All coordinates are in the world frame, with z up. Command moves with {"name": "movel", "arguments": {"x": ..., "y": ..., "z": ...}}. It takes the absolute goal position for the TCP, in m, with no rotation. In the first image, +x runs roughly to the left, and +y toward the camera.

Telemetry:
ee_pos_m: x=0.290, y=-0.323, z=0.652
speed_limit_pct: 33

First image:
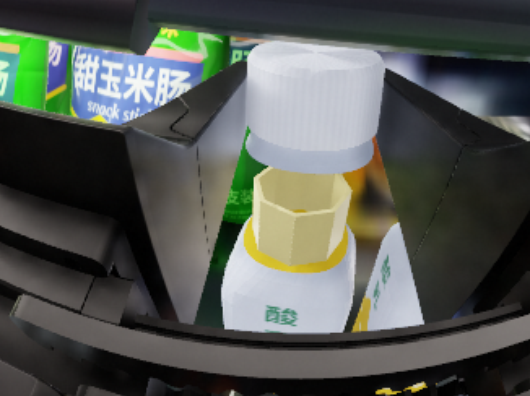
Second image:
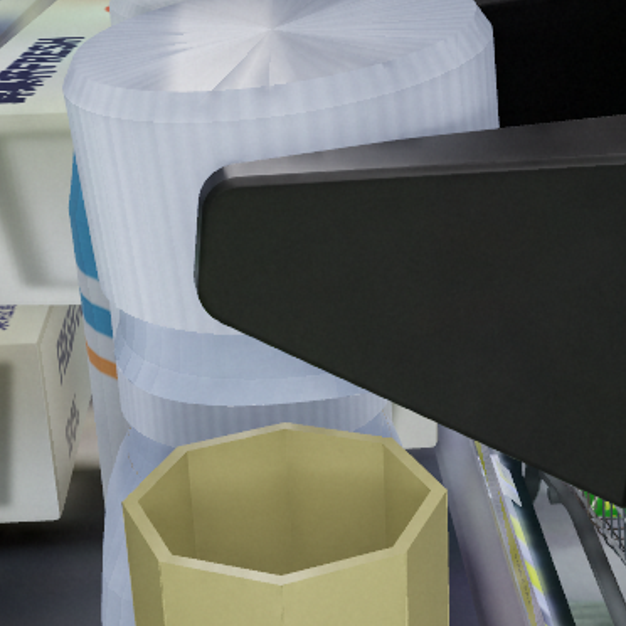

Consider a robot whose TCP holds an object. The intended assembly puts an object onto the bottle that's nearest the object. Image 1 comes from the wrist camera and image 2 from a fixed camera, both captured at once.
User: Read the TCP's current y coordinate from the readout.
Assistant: -0.323 m
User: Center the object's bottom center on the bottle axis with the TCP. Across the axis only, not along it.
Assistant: {"name": "movel", "arguments": {"x": 0.291, "y": -0.326, "z": 0.652}}
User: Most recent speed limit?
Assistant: 33%
